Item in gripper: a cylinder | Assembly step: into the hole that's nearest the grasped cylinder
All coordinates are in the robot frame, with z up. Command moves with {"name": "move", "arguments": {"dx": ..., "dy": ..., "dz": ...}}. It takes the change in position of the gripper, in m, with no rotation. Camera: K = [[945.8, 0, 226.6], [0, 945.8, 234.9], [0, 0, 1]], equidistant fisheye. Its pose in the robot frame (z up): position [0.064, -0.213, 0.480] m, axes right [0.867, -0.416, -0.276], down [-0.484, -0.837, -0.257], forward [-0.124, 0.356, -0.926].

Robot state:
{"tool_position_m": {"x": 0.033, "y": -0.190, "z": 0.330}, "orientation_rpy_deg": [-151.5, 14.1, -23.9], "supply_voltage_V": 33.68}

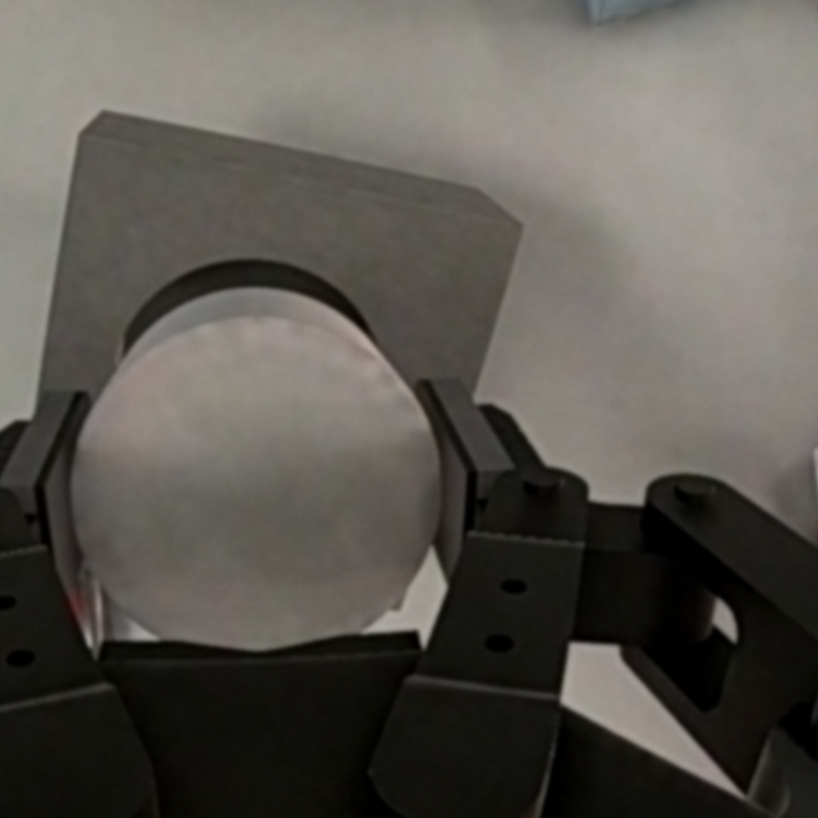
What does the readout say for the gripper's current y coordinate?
-0.190 m

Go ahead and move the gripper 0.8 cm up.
{"name": "move", "arguments": {"dx": 0.000, "dy": 0.000, "dz": 0.008}}

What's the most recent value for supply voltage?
33.68 V
